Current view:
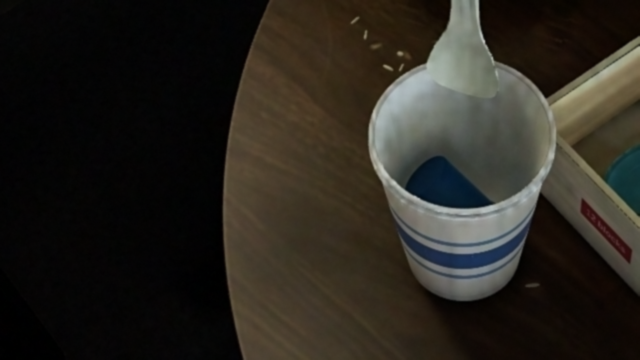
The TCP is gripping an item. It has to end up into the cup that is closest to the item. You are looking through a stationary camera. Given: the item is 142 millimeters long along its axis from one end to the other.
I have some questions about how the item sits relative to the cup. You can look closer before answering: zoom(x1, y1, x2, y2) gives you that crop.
zoom(310, 0, 610, 300)
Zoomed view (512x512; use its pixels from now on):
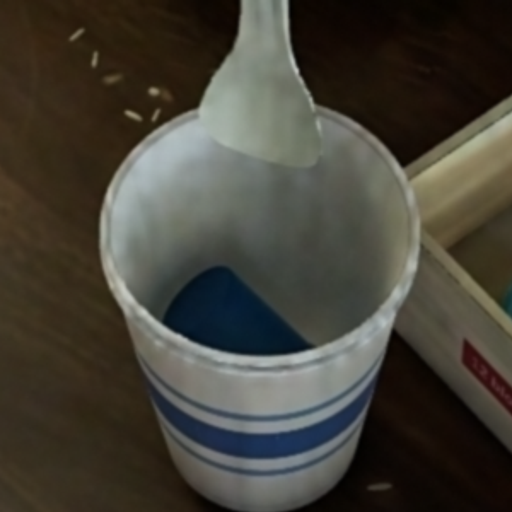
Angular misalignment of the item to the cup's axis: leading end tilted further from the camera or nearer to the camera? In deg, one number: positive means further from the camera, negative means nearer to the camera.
0
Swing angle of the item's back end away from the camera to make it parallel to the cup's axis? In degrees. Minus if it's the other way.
0
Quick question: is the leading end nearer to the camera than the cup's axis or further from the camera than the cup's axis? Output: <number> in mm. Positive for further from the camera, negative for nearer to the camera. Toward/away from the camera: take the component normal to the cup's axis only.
+3.4
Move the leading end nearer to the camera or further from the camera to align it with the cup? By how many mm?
Nearer, 3.4 mm
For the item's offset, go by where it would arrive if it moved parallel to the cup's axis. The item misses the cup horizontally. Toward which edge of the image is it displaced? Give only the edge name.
right
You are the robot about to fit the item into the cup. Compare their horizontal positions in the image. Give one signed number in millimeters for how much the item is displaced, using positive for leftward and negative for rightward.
-2.6 mm
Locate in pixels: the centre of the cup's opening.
(258, 227)
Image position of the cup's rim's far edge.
(257, 103)
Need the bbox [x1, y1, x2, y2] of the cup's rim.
[109, 104, 410, 355]
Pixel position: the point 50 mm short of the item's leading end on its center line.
(265, 46)
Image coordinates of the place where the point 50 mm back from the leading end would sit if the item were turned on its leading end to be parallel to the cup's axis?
(266, 47)
